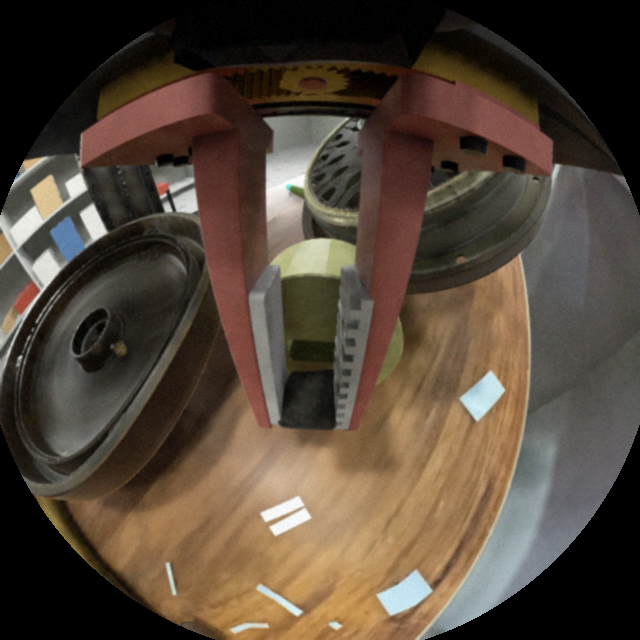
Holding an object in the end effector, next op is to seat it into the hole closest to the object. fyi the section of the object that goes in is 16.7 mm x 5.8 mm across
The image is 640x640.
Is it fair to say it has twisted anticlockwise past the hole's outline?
Yes
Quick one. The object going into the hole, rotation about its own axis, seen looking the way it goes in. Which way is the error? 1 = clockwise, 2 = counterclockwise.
2
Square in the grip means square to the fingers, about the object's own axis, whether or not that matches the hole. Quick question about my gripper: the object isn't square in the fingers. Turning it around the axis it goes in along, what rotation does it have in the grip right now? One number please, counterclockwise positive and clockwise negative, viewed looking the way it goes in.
9°
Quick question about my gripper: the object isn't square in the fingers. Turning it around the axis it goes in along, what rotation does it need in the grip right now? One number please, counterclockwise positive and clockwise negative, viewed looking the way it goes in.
-9°
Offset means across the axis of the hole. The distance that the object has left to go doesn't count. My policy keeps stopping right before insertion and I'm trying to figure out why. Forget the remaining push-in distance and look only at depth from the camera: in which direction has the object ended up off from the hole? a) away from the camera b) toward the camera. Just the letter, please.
a
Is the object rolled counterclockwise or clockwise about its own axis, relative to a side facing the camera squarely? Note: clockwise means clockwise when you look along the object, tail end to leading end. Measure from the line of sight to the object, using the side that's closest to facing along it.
Counterclockwise
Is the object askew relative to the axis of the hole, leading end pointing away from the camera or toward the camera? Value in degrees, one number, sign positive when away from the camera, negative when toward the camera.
6
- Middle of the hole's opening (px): (317, 352)
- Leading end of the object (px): (312, 372)
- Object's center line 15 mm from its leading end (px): (307, 408)
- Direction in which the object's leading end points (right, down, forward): [0.08, -0.53, 0.84]
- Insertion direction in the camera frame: [0.10, -0.61, 0.79]
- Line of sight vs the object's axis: 46°
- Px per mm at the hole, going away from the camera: 2.0
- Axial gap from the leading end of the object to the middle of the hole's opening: 8.2 mm
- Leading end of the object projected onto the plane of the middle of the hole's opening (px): (315, 355)
